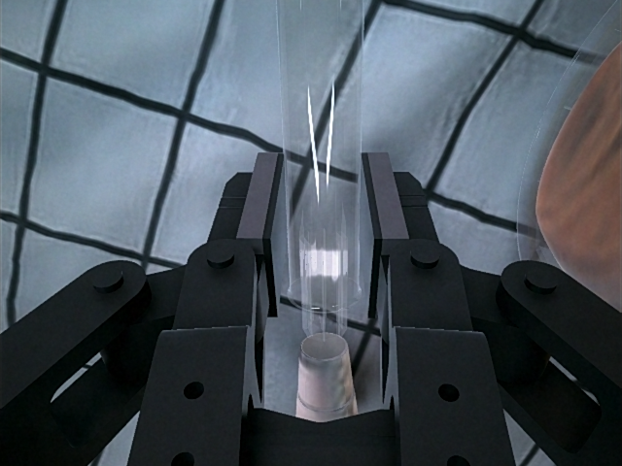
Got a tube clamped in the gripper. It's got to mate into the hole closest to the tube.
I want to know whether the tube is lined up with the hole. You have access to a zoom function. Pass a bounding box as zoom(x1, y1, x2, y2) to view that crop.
zoom(160, 120, 420, 380)
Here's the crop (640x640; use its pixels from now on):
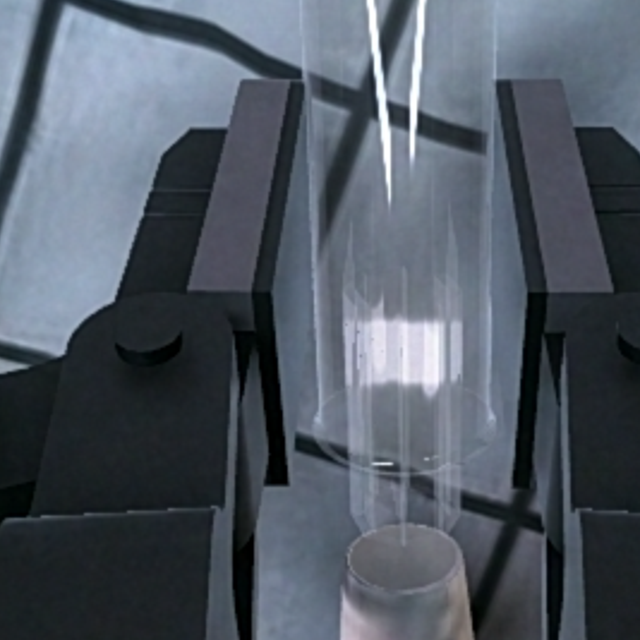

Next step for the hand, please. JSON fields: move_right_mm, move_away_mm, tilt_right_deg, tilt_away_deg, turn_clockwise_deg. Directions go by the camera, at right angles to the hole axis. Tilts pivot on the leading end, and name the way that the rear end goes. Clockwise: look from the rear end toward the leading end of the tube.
{"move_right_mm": -0.6, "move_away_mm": 3.6, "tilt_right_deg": -1, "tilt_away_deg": 2, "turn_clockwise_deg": 0}
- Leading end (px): [405, 514]
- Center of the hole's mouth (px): [403, 556]
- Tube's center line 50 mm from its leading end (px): [399, 104]
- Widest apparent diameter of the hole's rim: 107 px
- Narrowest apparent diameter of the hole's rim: 63 px
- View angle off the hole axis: 54.2°
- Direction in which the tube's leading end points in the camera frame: [0.02, 0.91, 0.42]
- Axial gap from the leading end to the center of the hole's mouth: 8.5 mm
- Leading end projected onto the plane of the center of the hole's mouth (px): [408, 573]
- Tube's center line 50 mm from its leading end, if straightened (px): [386, 100]
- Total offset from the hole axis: 3.6 mm
